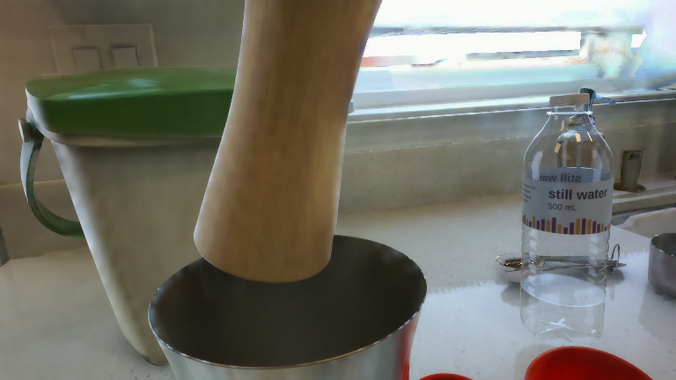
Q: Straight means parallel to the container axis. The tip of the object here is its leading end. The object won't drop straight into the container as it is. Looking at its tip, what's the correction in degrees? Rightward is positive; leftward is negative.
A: +14.5°
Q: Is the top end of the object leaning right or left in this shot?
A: Right.
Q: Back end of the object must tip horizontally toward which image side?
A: Left
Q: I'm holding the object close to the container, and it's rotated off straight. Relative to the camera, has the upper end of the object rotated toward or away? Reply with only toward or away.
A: toward
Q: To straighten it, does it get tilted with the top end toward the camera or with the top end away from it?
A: Top away
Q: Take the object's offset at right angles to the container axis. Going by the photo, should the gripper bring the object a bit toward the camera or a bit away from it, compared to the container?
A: A bit toward the camera, 9.4 mm.
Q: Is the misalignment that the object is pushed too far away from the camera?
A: Yes
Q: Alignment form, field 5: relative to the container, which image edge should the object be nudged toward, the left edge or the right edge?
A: Right edge
